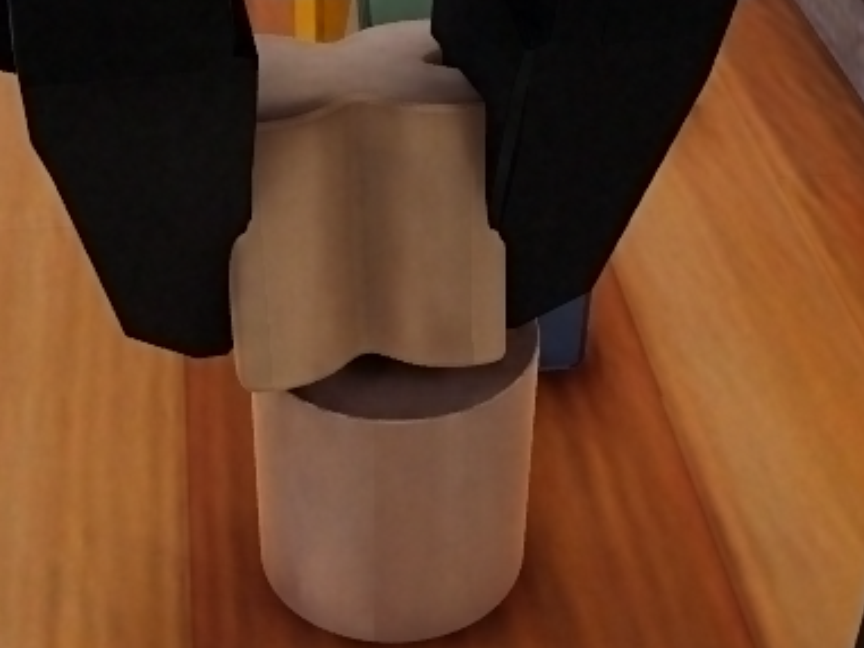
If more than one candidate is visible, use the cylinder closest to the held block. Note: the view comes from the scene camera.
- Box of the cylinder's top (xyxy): [249, 244, 538, 418]

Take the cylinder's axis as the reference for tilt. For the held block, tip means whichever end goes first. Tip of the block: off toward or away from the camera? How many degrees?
Toward, 10°

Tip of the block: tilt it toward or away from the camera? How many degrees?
Away, 10°
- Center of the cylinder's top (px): [394, 326]
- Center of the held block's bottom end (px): [354, 320]

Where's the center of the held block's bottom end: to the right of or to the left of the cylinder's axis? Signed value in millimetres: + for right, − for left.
-3.9

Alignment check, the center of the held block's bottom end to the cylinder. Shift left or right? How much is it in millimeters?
3.9 mm right

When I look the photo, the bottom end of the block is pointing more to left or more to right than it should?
right

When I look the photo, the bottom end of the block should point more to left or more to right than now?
left
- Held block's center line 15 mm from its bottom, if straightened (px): [354, 186]

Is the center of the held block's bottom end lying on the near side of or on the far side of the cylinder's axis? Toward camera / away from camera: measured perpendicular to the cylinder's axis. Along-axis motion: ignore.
Near side

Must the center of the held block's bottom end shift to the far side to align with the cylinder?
Yes

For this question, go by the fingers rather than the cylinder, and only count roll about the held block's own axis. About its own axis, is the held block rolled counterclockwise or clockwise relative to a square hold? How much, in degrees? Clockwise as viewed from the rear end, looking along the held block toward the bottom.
1 degree clockwise
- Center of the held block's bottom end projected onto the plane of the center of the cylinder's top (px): [355, 352]
